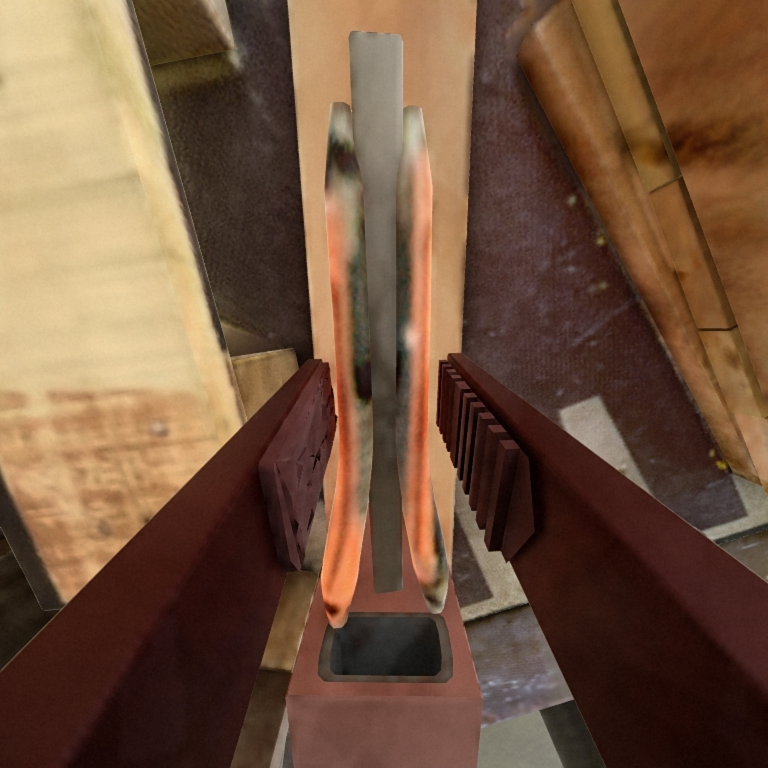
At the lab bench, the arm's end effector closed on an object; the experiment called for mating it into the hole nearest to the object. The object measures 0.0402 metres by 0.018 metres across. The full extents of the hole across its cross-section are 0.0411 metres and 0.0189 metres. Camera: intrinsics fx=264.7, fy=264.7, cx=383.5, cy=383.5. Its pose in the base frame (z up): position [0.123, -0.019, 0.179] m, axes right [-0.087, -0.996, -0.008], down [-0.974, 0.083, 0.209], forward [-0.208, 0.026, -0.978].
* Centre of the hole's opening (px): [386, 643]
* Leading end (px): [386, 590]
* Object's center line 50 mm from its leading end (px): [383, 463]
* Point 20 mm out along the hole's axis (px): [385, 601]
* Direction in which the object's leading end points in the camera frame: [0.02, 0.96, 0.29]
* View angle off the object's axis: 35.0°
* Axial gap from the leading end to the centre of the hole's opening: 29.3 mm
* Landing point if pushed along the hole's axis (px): [386, 656]
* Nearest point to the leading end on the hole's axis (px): [385, 579]
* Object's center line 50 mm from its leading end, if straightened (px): [384, 455]
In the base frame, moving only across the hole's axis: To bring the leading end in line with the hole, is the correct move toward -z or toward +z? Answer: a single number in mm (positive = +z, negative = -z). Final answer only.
-4.0
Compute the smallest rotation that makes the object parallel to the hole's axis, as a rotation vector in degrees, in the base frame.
[0, 5, 0]
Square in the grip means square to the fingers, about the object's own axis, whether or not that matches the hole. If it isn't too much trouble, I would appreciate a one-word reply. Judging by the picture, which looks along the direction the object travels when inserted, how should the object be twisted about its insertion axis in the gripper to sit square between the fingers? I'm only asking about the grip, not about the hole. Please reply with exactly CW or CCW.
CW
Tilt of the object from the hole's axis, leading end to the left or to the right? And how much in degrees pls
Right, 0.4°
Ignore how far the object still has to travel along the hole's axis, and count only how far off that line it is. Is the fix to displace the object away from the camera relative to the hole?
Yes
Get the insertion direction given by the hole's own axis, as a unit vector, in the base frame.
[-1.00, 0.08, 0.00]
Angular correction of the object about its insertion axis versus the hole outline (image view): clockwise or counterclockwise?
clockwise
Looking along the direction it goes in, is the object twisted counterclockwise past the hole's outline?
Yes.
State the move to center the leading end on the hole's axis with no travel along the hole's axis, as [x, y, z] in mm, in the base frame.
[0.0, 0.2, -4.0]
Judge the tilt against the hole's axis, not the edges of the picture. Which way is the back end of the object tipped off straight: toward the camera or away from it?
The back end is tipped toward the camera.
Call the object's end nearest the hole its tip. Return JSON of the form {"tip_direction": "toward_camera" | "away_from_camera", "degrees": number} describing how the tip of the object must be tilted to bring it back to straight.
{"tip_direction": "toward_camera", "degrees": 4.9}
